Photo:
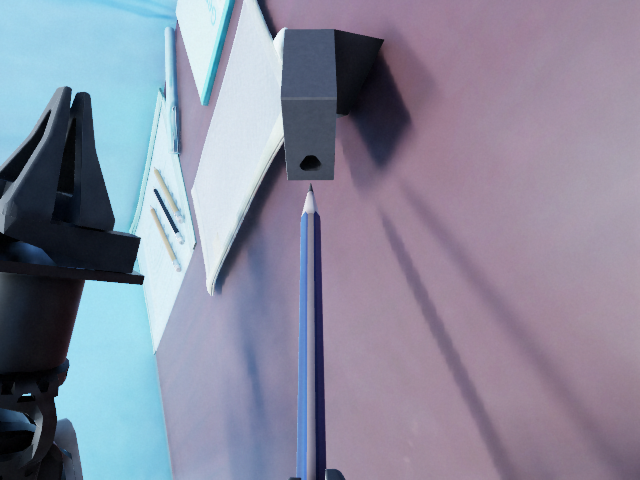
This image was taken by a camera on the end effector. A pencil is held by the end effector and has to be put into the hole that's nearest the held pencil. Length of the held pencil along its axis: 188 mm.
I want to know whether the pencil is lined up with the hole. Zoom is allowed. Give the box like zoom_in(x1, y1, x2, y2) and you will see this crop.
zoom_in(240, 120, 380, 260)
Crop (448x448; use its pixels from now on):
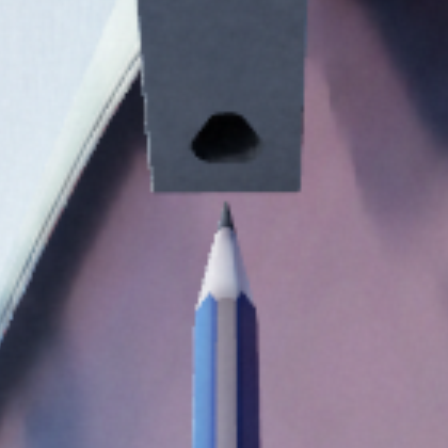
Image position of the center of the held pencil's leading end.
(226, 203)
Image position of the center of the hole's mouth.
(227, 140)
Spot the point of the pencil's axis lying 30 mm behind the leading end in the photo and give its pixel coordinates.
(226, 381)
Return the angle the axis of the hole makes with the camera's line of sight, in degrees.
46°
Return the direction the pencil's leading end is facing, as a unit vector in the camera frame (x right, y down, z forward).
[-0.02, -0.73, 0.68]
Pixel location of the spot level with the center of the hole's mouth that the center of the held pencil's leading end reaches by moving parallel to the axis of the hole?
(226, 166)
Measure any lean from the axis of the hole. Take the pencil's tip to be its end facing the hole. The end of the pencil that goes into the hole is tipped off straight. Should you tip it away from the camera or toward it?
toward
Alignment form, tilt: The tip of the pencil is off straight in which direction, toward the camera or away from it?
The tip is off straight by 8° away from the camera.
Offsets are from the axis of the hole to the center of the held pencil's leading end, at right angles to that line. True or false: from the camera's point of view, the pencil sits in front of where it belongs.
False
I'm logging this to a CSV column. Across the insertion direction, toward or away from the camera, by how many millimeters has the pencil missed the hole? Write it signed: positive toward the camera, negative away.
-5
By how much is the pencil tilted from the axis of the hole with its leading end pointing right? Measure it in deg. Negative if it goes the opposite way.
0
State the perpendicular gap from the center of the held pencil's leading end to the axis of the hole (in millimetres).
5 mm
